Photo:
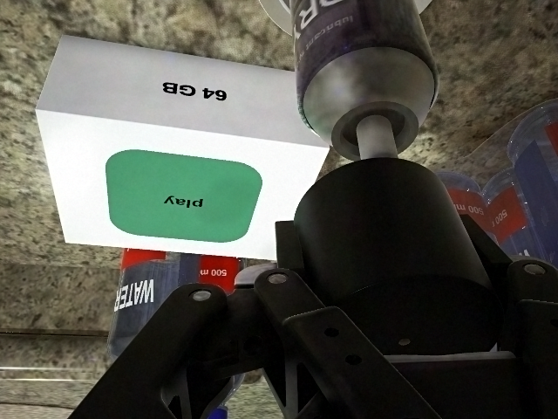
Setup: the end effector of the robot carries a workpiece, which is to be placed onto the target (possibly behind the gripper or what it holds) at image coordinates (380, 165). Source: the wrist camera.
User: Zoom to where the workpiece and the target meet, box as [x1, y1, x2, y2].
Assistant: [240, 120, 480, 360]
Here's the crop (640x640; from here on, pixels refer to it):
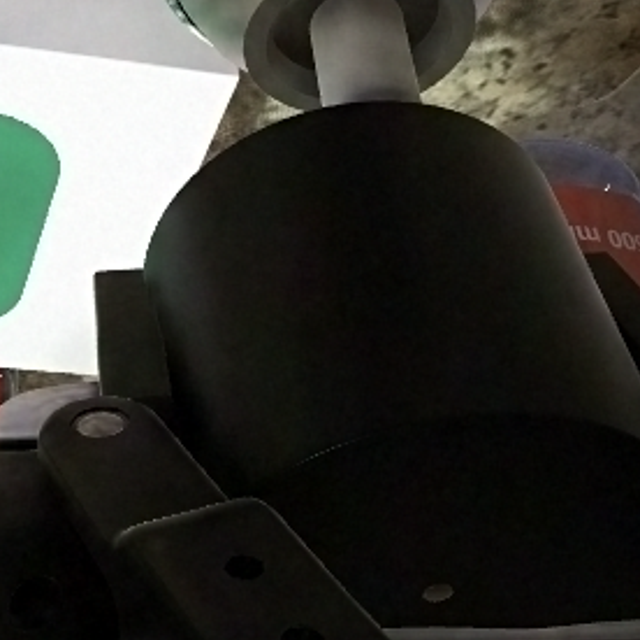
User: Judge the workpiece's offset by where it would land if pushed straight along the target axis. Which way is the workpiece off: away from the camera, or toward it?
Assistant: away
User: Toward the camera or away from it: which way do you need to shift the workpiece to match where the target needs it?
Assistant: Toward
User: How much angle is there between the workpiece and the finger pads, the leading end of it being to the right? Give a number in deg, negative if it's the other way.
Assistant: -1
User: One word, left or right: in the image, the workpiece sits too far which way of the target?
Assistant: left
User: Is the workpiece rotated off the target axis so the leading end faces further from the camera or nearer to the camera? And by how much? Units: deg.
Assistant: further, 13 degrees
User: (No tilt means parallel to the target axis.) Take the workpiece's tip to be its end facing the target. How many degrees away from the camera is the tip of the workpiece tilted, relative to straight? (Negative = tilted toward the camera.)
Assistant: 13°
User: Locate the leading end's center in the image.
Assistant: (348, 270)
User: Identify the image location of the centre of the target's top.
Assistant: (374, 121)
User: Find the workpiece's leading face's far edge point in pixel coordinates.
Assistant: (378, 403)
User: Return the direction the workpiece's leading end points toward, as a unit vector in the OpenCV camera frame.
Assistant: [-0.05, -0.66, 0.75]
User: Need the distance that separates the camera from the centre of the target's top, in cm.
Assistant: 16.7 cm
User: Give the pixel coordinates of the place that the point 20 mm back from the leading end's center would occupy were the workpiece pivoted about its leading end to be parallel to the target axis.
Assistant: (373, 414)
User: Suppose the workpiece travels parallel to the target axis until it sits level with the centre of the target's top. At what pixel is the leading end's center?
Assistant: (333, 178)
